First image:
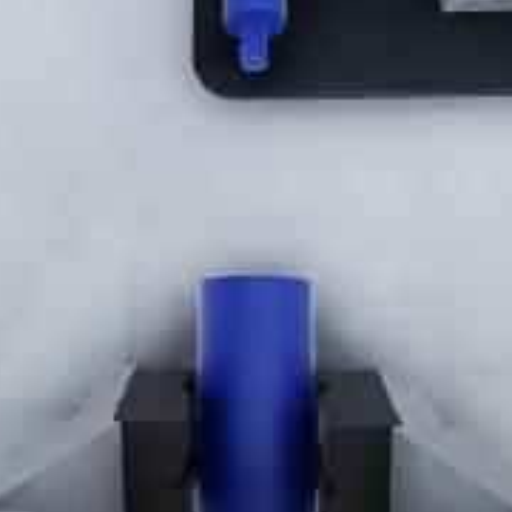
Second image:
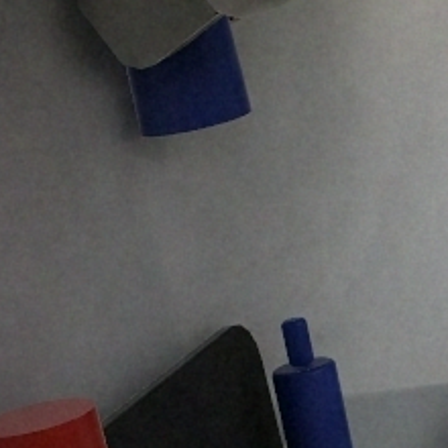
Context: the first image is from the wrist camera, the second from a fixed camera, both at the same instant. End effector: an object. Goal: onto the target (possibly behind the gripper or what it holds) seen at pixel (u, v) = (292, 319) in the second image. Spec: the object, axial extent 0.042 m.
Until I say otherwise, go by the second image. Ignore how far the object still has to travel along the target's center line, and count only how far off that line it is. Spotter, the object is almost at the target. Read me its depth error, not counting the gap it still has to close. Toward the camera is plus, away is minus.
-3 mm
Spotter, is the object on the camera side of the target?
No
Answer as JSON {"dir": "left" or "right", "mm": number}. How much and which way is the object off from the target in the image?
{"dir": "left", "mm": 8}
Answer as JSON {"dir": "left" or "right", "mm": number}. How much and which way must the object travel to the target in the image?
{"dir": "right", "mm": 8}
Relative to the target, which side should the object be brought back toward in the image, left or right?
Right
